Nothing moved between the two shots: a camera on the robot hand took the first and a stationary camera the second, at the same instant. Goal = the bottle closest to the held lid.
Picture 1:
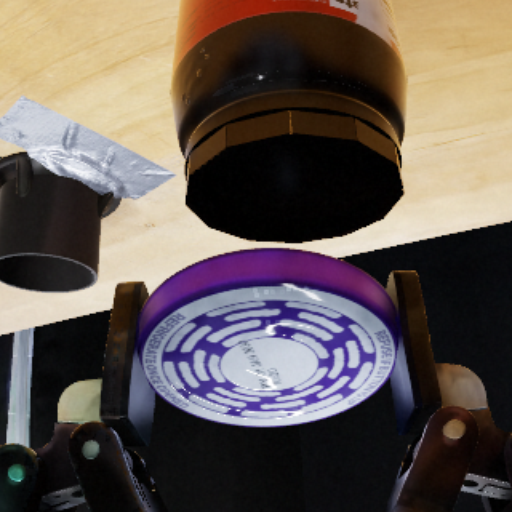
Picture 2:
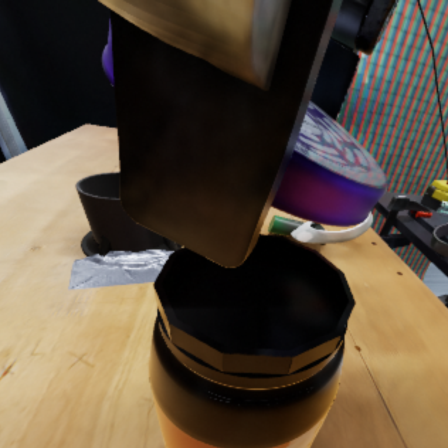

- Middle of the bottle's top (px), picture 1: (295, 198)
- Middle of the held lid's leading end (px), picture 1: (268, 339)
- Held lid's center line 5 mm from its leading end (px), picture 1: (268, 355)
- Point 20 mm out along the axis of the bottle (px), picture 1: (299, 267)
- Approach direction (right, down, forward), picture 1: [-0.05, -0.94, 0.33]
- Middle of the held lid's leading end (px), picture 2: (262, 136)
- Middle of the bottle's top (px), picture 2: (260, 277)
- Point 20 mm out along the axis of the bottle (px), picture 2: (268, 217)
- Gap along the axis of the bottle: 36.9 mm
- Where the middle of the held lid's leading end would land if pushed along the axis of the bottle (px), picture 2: (250, 258)
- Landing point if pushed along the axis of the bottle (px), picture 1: (264, 211)

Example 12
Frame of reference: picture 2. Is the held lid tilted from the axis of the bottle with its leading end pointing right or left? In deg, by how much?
20° left

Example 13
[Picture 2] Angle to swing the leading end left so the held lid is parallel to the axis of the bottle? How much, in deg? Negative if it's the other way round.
-20

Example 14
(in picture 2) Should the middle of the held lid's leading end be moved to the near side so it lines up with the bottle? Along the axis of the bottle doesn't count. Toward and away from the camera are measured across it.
Yes

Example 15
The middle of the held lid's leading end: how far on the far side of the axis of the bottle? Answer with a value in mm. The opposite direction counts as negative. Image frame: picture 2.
10.0

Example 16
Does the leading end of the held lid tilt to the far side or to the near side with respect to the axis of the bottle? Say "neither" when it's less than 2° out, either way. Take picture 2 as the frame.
Far side
